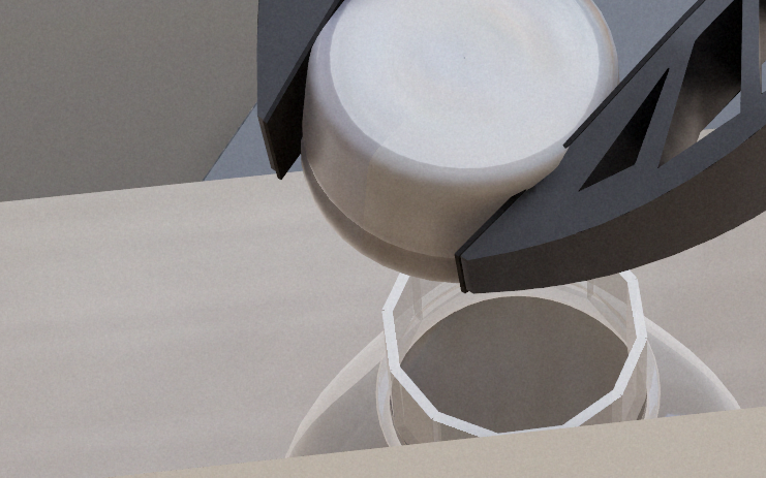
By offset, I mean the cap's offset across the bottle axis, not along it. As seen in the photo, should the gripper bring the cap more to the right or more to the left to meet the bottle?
It should bring it more to the right.
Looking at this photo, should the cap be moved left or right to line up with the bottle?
It should be moved right.
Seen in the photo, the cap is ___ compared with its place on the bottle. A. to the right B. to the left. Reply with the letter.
B
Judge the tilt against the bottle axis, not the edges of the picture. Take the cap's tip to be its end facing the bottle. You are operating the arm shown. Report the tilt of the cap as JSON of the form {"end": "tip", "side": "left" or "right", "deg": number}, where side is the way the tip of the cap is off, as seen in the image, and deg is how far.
{"end": "tip", "side": "left", "deg": 3.0}
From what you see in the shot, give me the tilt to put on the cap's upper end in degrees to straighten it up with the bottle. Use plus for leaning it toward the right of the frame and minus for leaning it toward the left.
-3.0°
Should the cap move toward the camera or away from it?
toward
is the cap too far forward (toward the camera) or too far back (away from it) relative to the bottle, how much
too far back, 10.7 mm
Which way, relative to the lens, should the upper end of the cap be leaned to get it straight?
Toward the lens
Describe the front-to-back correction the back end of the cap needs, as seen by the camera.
Leaning toward the camera
